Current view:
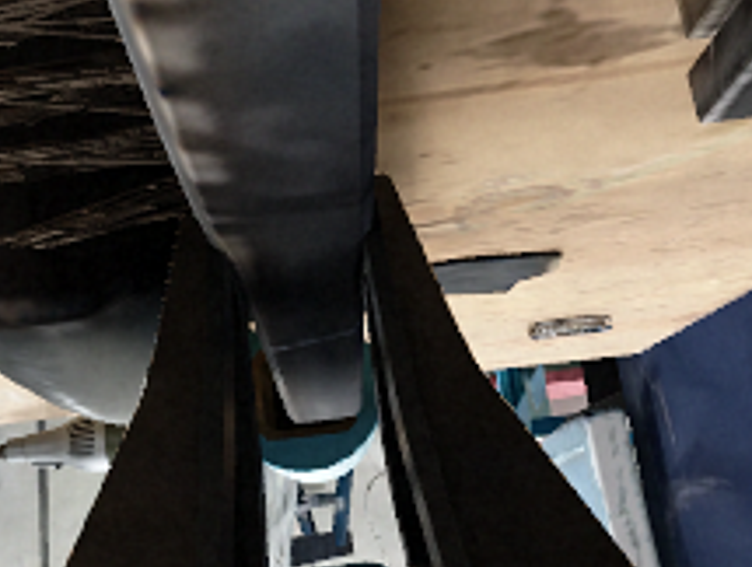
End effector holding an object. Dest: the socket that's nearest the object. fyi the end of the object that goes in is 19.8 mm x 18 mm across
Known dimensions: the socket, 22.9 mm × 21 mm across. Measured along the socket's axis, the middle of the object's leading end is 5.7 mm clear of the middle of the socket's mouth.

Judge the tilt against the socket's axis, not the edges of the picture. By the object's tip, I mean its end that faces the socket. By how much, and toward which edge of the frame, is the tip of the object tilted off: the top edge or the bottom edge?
6° toward the bottom edge
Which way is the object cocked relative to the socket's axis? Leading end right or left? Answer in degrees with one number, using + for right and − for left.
1
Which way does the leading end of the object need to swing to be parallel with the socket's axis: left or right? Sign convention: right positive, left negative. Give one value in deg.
-1
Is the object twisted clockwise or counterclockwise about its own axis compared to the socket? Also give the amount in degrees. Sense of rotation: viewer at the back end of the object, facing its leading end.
1 degree counterclockwise
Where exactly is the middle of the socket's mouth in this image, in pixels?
(303, 389)
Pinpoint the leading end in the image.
(322, 388)
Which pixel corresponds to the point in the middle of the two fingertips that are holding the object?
(290, 202)
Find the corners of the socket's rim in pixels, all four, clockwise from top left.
(258, 357), (340, 347), (348, 423), (265, 432)
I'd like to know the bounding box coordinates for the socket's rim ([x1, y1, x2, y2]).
[258, 347, 348, 432]
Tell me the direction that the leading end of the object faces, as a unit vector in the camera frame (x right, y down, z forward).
[0.02, 0.35, 0.94]
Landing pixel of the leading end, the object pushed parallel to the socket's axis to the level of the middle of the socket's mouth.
(323, 391)
